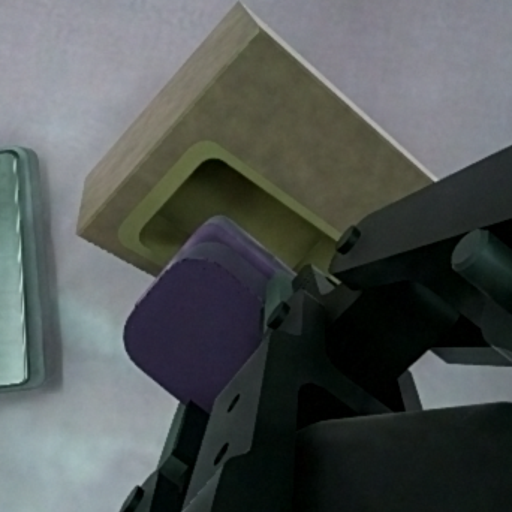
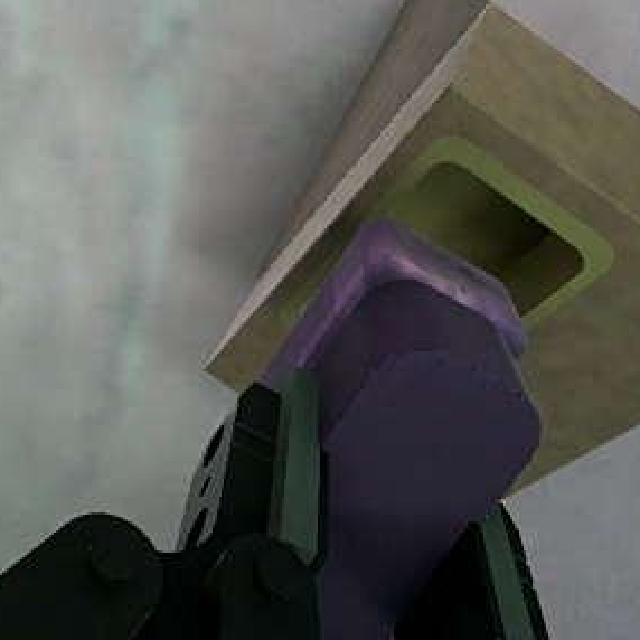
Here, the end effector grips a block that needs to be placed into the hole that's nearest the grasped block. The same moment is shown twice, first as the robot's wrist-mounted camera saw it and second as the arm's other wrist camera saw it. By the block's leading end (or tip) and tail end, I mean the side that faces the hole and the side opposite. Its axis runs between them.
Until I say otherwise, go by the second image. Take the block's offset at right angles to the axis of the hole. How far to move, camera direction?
2.4 mm toward the camera.
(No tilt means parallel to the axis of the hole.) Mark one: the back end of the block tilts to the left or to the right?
right
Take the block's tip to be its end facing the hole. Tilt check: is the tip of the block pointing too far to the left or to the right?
left
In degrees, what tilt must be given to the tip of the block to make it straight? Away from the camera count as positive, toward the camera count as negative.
-24.0°
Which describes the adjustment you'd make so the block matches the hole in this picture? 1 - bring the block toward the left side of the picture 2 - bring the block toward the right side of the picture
2
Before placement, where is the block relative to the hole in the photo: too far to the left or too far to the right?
It's too far to the left.
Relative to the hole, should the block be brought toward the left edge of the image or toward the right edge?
It should be brought toward the right edge.
